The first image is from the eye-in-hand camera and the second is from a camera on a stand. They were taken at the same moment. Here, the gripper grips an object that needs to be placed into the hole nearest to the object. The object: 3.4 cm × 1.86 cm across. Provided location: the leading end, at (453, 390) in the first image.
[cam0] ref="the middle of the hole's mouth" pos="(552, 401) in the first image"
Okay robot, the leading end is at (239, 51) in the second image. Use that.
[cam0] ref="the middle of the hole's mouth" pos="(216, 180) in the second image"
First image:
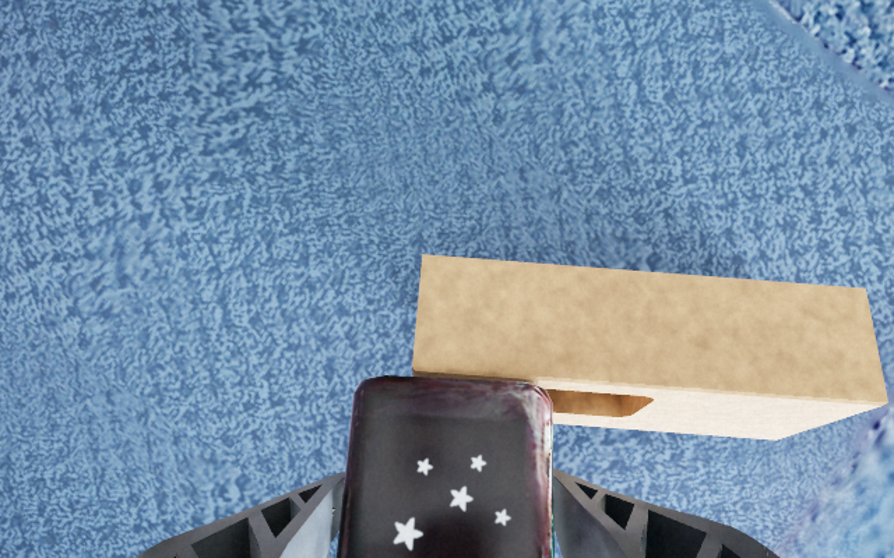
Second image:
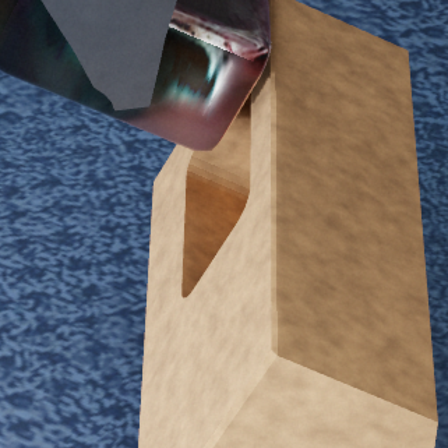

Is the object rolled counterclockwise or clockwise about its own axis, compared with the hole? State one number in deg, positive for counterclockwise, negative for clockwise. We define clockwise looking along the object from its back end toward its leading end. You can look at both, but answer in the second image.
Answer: 2

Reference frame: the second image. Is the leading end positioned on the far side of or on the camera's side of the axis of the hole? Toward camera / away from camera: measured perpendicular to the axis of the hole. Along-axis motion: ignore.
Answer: Far side

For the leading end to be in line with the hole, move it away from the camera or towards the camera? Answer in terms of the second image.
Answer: Towards
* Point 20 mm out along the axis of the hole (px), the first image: (552, 510)
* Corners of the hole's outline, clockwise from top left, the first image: (465, 382), (659, 397), (627, 418), (459, 405)
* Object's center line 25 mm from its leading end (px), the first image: (446, 539)
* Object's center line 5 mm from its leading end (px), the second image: (207, 38)
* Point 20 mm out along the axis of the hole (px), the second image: (85, 124)
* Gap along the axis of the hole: 1.3 mm
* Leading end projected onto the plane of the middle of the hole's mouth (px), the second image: (247, 55)
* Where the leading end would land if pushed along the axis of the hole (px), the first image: (453, 383)

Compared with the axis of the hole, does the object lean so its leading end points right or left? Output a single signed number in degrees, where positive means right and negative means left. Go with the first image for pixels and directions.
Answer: -1
